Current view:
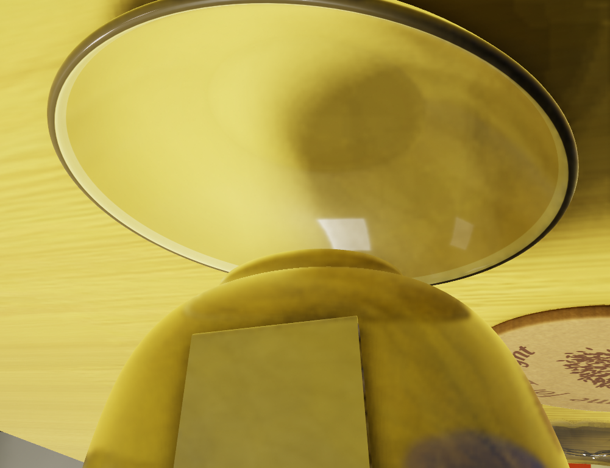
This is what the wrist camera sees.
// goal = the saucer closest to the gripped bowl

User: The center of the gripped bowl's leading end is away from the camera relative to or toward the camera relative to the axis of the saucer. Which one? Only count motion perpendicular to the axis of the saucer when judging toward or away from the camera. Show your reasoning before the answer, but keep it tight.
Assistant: Leading end at (311, 290), saucer at (306, 187)
Gap along the axis ≈ 19.1 mm
Pushed straight in, it lands at (323, 198)
Its miss has a component of 8.5 px away from the camera
Scale that way ≈ 2.74 px/mm
Offset = 8.5 / 2.74 = 3.1 mm
Answer: away
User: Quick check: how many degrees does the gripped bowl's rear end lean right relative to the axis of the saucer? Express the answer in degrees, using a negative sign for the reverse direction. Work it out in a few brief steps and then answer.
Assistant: Leading end at (311, 290)
10 mm back along its center line: (313, 344)
If it were straight, that would be at (303, 343)
The difference has a component of 10.0 px right
At about 5.85 px/mm, that's 10.0 / 5.85 = 1.7 mm
Its rear end leans asin(1.7 / 10) = 10° that way, so its leading end points left
Answer: 10
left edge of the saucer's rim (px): (66, 152)
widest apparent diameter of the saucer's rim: 507 px
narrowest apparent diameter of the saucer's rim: 274 px
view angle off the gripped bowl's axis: 67°
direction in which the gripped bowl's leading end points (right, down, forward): [-0.04, -0.88, 0.47]
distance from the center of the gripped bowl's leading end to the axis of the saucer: 4.7 mm
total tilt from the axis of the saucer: 10°
